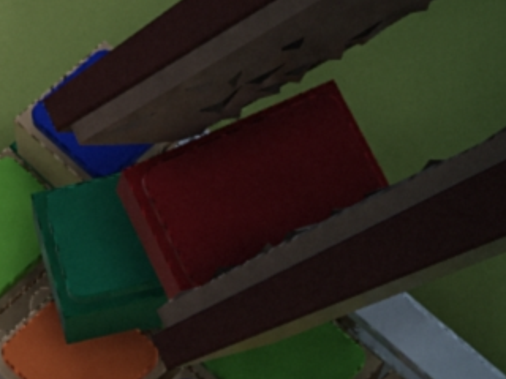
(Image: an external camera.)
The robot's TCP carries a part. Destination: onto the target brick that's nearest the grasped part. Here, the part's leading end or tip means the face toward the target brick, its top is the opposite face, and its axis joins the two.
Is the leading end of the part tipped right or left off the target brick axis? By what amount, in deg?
6 deg left
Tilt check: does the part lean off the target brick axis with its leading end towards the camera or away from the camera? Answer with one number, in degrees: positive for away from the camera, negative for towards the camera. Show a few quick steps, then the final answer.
If it were straight, the part would be seen about 25° from end-on
It's seen about 14° from end-on
Its top leans 25 - 14 = 11° towards the camera, so its leading end points away from the camera
=> 11
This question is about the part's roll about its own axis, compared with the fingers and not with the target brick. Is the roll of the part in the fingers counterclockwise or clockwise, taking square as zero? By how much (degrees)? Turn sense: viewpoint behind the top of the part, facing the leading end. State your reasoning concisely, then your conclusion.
Across its leading end, its midline runs from [216, 146] to [282, 277]
Square in the fingers, that would run from [217, 146] to [281, 278]
So it's rolled about 1° counterclockwise
=> 1 deg counterclockwise
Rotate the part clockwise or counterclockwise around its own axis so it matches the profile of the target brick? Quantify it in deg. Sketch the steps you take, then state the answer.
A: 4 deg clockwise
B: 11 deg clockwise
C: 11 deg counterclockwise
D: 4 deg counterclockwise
Across its leading end, its midline runs from [216, 146] to [282, 277]
Matched to the target brick, that would run from [229, 142] to [269, 282]
So it's rolled about 11° counterclockwise
=> B
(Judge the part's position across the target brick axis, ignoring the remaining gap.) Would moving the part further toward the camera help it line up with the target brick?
No
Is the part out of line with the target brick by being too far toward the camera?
Yes
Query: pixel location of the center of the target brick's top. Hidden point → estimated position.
[186, 215]
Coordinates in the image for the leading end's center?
[249, 211]
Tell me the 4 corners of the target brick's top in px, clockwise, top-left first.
[40, 191], [299, 130], [339, 239], [70, 302]
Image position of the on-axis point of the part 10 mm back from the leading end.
[262, 191]
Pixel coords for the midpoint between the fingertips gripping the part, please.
[169, 220]
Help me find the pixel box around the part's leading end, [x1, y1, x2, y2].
[116, 103, 385, 322]
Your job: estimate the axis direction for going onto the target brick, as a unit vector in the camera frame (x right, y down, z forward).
[0.17, 0.43, 0.89]
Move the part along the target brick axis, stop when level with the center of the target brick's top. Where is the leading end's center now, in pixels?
[246, 228]
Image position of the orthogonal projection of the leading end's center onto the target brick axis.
[187, 198]
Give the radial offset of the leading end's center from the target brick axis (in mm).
6.6
